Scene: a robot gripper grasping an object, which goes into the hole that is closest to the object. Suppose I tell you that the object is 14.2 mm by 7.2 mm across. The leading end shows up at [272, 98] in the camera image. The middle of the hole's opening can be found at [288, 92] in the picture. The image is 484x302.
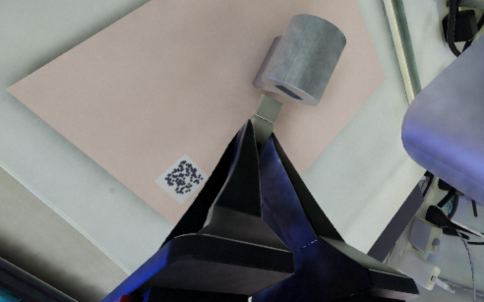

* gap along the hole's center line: 6.9 mm
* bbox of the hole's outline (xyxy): [274, 84, 303, 100]
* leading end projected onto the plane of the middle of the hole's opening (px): [278, 87]
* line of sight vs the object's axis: 81 degrees
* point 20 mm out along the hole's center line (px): [272, 126]
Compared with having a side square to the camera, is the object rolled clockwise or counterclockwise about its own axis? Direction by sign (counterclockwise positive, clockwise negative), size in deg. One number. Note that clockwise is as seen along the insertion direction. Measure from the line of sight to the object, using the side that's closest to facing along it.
-19
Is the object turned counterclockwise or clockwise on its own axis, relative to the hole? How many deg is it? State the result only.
counterclockwise, 12 degrees
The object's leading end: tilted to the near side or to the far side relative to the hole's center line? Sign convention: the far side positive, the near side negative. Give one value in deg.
1
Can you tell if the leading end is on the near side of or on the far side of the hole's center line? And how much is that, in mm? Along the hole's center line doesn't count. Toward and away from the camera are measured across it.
Hard to tell from this view: probably between 9.0 mm to the near side and 2.0 mm to the far side. A closer look or another angle would help.
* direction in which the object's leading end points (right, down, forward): [0.41, -0.90, 0.14]
